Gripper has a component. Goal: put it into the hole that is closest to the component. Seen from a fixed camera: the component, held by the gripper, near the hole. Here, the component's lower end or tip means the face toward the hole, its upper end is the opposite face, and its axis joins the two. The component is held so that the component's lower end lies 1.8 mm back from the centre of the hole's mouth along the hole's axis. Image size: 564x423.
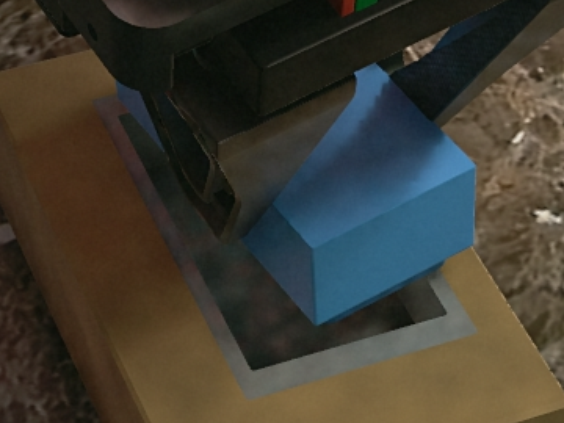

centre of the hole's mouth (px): (276, 211)
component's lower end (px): (292, 189)
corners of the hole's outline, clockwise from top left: (117, 115), (298, 70), (448, 314), (251, 371)
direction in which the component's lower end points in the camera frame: [-0.02, 0.63, 0.78]
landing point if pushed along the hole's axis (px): (292, 197)
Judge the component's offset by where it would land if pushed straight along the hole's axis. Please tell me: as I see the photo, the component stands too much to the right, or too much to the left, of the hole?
Too much to the right
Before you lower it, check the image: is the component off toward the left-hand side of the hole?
No
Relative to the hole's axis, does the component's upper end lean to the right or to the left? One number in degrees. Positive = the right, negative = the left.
-2
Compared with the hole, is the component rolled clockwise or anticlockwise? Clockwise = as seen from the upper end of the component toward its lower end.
anticlockwise
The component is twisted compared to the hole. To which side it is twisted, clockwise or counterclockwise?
Counterclockwise
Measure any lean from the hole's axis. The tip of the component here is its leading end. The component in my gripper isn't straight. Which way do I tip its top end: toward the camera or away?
Away from the camera.
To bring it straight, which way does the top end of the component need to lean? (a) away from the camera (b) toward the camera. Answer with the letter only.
a
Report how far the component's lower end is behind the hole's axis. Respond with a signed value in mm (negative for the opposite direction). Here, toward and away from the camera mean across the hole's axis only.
3
